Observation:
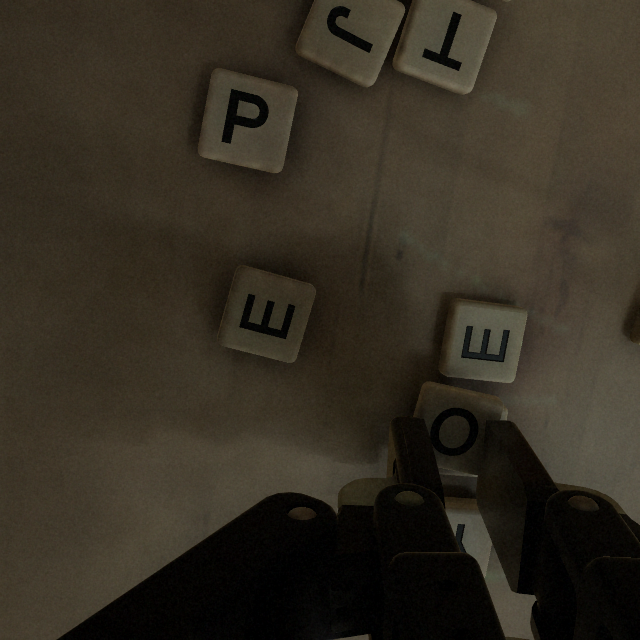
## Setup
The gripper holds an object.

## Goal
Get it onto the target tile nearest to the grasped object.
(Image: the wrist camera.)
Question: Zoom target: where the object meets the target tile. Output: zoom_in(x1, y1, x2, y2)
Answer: zoom_in(340, 300, 600, 560)
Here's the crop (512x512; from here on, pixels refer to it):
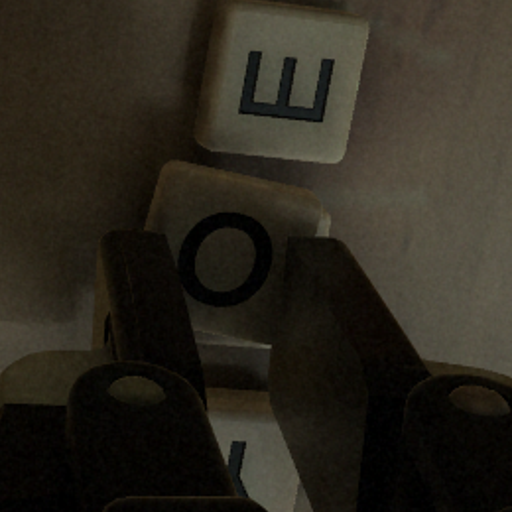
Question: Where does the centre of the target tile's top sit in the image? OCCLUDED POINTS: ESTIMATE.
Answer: [251, 277]
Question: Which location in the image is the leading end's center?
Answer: [219, 247]
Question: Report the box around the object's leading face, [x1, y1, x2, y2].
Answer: [121, 156, 318, 334]
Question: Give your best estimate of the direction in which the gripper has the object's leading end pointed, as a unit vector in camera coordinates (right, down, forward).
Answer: [-0.04, -0.25, 0.97]
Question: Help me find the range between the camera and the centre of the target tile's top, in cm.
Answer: 18.4 cm
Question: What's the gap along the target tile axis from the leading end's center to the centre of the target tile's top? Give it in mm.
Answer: 7 mm
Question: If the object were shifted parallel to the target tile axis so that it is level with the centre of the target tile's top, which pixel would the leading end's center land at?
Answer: [199, 228]
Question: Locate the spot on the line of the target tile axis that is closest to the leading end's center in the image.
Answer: [272, 298]
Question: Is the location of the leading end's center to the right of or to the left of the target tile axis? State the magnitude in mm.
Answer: Left, 7 mm
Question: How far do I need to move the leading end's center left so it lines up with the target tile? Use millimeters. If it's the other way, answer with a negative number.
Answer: -7
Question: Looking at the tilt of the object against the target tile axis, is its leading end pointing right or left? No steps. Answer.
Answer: Right
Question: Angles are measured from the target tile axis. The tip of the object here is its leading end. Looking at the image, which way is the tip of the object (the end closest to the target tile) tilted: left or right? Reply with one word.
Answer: right
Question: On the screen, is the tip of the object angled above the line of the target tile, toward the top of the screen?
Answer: Yes
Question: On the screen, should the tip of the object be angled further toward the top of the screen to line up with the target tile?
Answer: No
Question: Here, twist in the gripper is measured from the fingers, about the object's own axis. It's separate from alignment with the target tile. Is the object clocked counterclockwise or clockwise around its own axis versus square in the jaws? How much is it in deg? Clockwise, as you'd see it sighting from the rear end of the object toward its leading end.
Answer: Clockwise, 11.4 deg
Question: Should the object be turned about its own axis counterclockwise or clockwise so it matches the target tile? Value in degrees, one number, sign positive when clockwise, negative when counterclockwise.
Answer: -5.1
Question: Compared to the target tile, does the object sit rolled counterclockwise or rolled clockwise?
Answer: Clockwise
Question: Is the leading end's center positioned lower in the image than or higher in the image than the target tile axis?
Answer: Higher
